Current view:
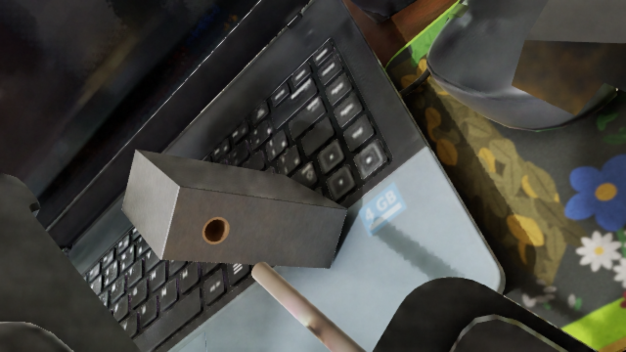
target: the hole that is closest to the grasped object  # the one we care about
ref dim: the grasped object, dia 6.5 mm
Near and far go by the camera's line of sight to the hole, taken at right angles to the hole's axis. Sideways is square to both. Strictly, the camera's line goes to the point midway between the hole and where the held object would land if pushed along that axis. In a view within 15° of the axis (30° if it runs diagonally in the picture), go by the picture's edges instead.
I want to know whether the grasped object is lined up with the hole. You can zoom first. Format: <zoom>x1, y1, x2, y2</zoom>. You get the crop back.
<zoom>200, 200, 330, 330</zoom>
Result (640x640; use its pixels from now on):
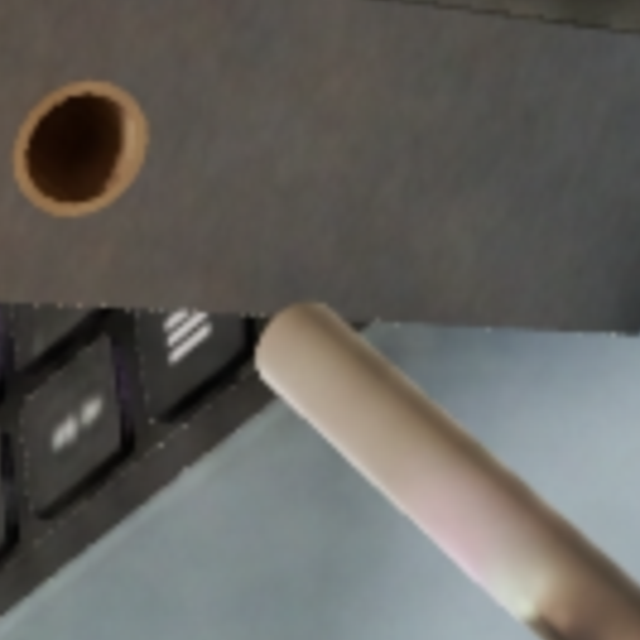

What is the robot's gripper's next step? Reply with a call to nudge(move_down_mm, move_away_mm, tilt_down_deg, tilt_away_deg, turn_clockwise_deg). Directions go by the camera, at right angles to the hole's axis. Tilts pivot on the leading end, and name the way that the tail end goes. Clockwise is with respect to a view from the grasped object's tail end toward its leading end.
nudge(0.0, -8.7, 0, -7, 0)
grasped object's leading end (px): (289,336)
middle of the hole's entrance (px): (81,149)
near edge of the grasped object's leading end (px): (263,313)
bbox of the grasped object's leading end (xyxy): [248, 294, 328, 378]
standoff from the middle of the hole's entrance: 22.8 mm
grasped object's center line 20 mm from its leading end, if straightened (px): (432,465)
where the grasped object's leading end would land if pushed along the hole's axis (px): (153,214)
